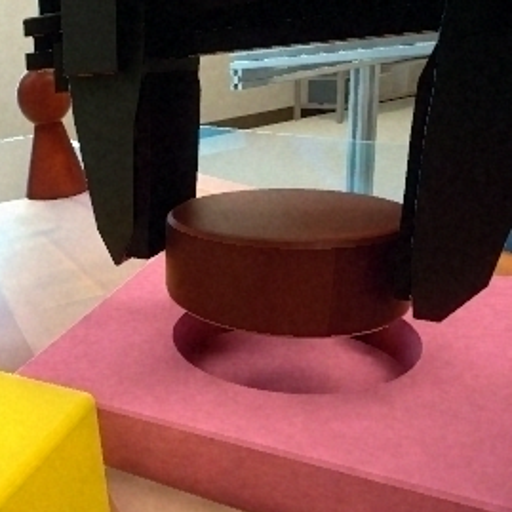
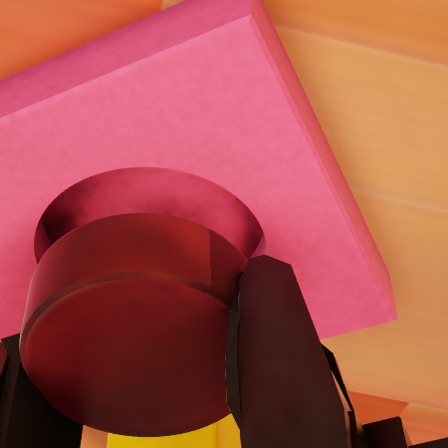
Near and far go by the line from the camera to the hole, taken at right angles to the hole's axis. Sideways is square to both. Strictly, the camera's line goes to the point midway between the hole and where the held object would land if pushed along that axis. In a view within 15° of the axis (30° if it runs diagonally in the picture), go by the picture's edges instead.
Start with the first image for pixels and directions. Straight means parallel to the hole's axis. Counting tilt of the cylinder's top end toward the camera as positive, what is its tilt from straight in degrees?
-2°
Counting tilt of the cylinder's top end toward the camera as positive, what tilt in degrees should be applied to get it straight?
2°
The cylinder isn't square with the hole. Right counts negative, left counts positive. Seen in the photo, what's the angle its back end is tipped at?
-4°
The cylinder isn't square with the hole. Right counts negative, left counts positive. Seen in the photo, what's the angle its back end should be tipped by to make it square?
4°
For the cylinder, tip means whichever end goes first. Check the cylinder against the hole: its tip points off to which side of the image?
Left
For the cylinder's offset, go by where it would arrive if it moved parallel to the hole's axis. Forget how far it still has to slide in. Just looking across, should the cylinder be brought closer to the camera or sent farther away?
farther away
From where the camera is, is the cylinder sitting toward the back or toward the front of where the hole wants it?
front
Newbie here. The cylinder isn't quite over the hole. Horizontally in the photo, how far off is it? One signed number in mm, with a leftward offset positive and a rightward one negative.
+1.4 mm
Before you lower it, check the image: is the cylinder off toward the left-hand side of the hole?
Yes
